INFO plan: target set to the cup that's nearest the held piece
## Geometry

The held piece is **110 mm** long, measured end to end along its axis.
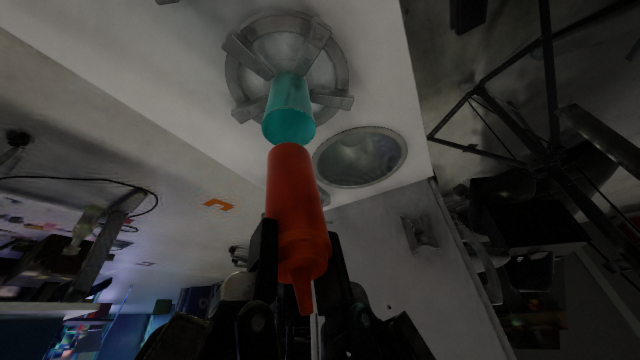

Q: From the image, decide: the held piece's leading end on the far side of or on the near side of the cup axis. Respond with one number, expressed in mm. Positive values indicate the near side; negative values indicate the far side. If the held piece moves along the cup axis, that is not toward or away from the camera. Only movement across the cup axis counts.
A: 0.1
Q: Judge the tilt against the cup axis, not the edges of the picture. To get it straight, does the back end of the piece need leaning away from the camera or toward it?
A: Away from the camera
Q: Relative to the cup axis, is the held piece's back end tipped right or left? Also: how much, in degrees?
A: right, 1 degree
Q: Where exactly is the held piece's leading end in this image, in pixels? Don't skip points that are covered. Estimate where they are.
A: (289,159)
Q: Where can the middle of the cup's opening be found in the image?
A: (289,130)
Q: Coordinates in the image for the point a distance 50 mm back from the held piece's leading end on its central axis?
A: (289,207)
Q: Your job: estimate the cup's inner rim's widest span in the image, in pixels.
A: 52 px
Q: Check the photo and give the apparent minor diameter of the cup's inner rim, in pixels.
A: 39 px
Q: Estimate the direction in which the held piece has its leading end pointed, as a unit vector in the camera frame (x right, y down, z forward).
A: [-0.11, -0.68, 0.73]
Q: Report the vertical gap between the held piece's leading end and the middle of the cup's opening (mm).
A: 34.5 mm
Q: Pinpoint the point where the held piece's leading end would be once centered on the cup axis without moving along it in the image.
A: (288,159)
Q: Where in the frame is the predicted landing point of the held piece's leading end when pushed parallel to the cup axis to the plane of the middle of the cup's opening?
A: (289,130)
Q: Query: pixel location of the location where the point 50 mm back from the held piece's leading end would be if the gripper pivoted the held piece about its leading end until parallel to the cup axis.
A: (288,216)
